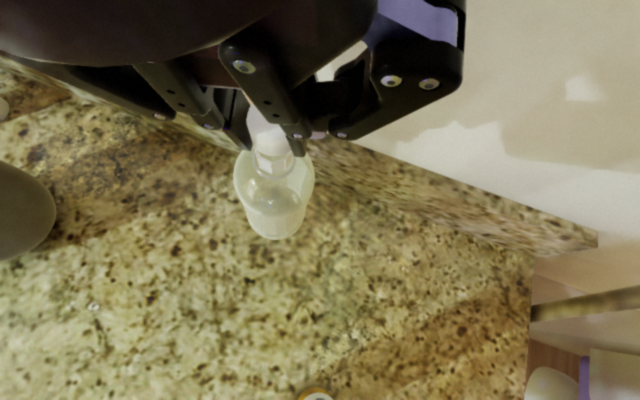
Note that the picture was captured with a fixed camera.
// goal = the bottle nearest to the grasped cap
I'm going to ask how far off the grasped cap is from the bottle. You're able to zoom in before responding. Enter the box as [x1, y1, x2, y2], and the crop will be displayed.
[210, 80, 310, 180]
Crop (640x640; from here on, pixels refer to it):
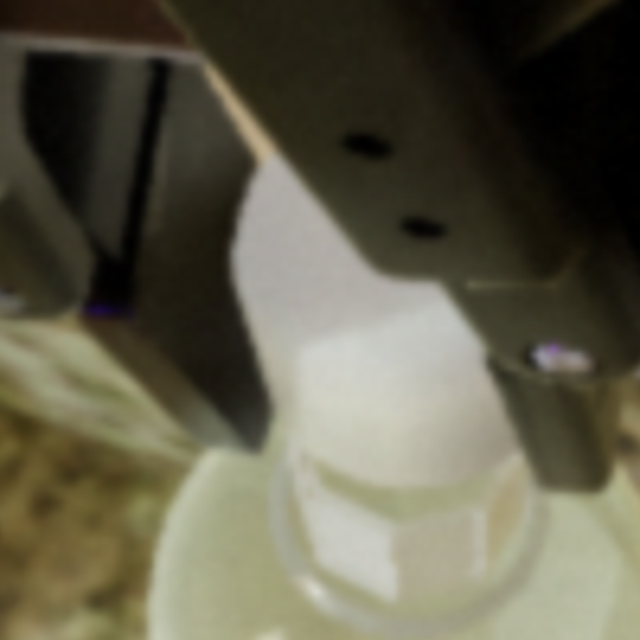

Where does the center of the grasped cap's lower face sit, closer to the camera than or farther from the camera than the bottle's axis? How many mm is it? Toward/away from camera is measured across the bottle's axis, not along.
farther, 5.6 mm

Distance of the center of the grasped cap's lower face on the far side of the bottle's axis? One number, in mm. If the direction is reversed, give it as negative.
5.6

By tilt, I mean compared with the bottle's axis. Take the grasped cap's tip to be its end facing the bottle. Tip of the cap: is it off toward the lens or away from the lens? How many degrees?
Toward the lens, 5°

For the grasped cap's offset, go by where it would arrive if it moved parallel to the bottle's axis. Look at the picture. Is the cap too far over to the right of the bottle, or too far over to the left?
right

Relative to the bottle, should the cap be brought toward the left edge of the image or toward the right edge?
It should be brought toward the left edge.
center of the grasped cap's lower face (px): (419, 357)
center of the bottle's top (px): (407, 425)
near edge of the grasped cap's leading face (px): (422, 489)
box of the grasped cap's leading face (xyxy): [266, 232, 571, 489]
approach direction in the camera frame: [-0.13, 0.30, 0.95]
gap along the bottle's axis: 2.6 mm
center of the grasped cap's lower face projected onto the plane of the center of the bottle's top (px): (419, 371)
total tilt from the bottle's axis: 8 degrees
